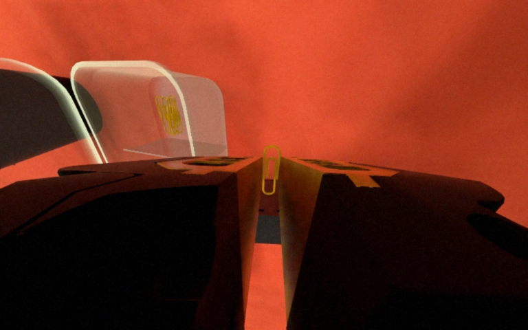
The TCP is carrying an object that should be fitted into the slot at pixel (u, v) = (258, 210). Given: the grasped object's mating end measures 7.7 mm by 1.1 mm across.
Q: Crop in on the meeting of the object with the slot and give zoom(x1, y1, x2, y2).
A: zoom(230, 140, 340, 250)
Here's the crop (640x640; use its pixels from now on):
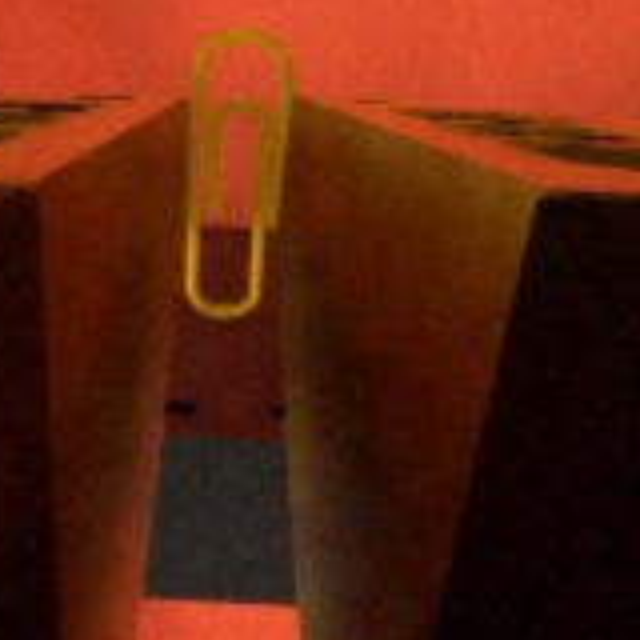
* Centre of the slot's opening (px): (161, 407)
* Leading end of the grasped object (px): (221, 315)
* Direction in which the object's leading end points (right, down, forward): [-0.02, 0.80, 0.60]
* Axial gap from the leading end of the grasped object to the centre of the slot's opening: 19 mm
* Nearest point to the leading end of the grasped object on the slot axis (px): (160, 277)
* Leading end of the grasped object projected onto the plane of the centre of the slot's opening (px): (218, 449)

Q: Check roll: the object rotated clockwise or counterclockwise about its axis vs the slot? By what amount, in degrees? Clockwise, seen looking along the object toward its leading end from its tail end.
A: Clockwise, 1 degree

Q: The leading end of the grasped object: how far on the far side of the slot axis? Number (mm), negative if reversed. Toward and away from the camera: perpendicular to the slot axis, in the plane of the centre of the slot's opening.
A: -7

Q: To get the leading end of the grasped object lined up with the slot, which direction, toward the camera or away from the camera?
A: Away

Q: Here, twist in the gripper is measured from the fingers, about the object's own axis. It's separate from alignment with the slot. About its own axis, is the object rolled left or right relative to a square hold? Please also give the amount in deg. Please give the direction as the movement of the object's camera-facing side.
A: Left, 2 degrees

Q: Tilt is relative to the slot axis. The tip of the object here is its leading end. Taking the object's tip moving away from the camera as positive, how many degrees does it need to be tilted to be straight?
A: -10°

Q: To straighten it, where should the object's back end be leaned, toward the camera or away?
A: It should be leaned away from the camera.
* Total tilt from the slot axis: 10 degrees
